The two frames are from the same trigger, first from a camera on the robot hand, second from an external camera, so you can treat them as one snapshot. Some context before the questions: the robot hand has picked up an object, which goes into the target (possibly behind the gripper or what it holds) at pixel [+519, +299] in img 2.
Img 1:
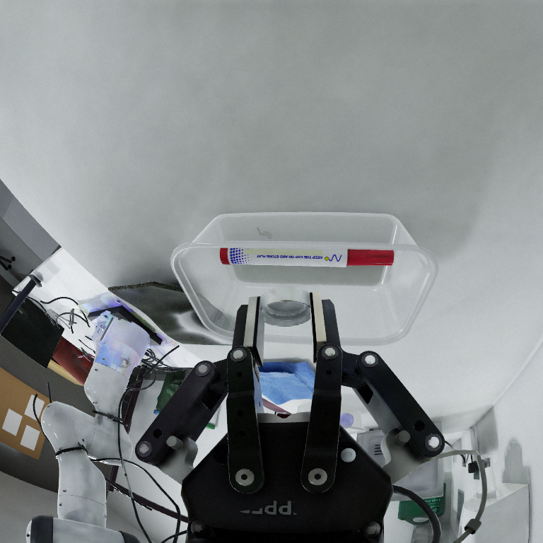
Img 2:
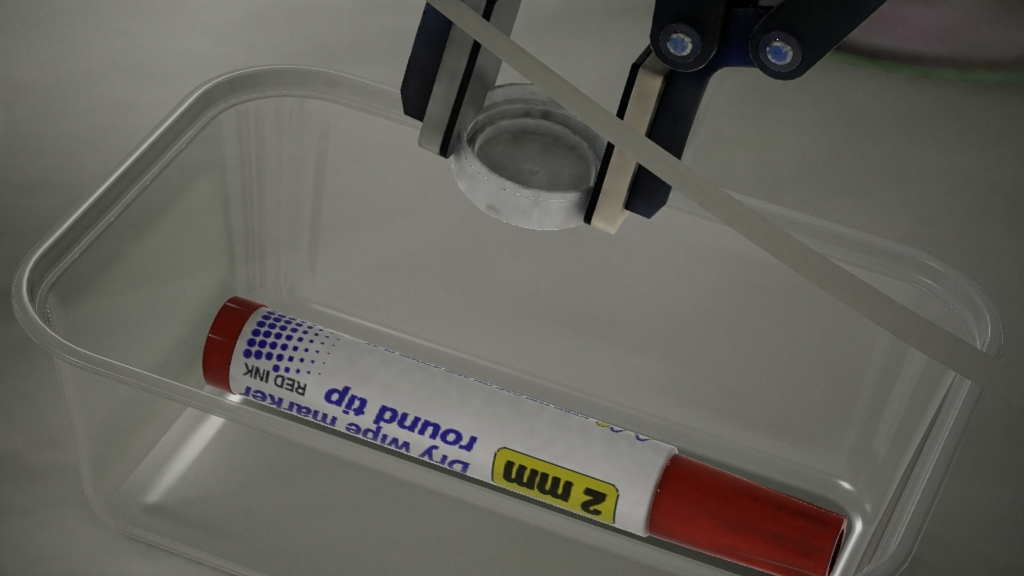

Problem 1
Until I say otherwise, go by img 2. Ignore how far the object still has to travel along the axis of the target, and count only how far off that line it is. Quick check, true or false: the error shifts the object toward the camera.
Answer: False
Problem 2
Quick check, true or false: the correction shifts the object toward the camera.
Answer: True
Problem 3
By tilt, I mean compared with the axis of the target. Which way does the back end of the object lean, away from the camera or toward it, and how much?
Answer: Toward the camera, 7 degrees.
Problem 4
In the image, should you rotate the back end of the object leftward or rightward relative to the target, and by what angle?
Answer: Leftward, 5°
